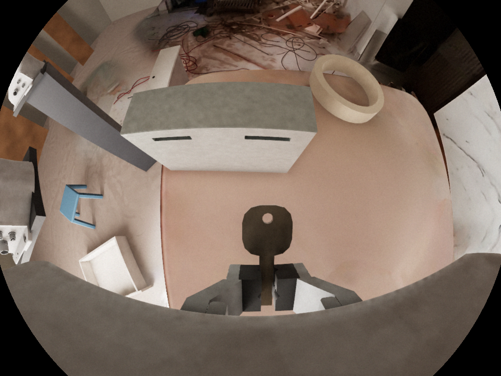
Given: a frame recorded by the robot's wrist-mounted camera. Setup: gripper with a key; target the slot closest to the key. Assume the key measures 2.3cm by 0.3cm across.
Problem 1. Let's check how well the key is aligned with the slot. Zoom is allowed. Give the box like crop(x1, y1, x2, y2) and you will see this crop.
crop(140, 76, 440, 376)
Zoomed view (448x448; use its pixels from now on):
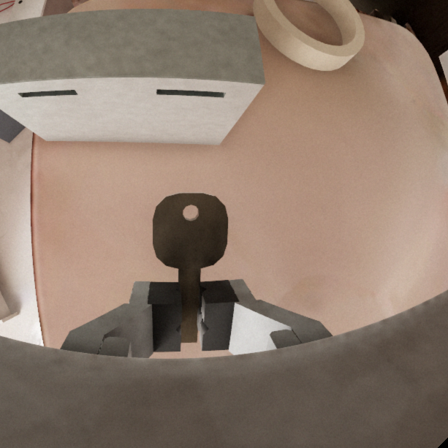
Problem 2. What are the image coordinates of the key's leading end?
[190, 192]
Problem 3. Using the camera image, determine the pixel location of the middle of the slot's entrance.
[191, 93]
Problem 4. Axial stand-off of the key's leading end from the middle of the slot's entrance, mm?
35 mm
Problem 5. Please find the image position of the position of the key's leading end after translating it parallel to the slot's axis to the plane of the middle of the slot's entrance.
[191, 87]
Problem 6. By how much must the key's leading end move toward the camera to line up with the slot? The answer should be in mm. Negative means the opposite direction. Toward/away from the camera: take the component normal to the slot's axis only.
-4
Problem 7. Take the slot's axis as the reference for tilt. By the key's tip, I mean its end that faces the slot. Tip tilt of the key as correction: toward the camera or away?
As correction, the tip should be tilted 11.0° away from the camera.
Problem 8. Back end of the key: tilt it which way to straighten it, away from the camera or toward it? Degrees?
Toward the camera, 11.0°
